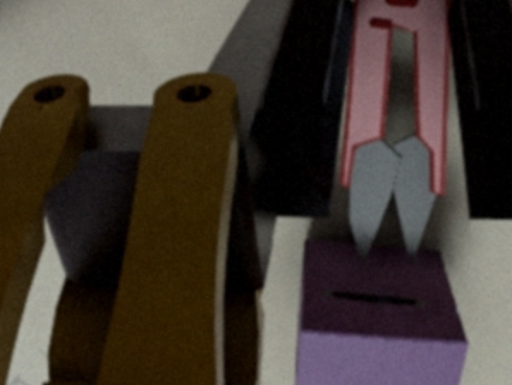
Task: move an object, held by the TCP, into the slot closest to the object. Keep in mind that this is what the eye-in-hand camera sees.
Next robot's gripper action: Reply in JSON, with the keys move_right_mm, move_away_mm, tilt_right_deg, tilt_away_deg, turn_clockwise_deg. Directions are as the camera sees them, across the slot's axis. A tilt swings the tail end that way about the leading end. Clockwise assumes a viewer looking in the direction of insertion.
{"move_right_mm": -1.8, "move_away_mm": -9.2, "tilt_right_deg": 4, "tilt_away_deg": 9, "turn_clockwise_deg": 0}
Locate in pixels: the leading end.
(386, 266)
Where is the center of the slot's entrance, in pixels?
(374, 298)
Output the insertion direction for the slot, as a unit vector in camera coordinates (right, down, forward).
[-0.13, 0.94, 0.32]
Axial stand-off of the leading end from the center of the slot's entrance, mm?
4.5 mm
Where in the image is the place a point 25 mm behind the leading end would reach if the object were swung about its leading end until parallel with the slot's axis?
(400, 174)
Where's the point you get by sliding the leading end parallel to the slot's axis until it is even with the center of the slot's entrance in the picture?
(384, 281)
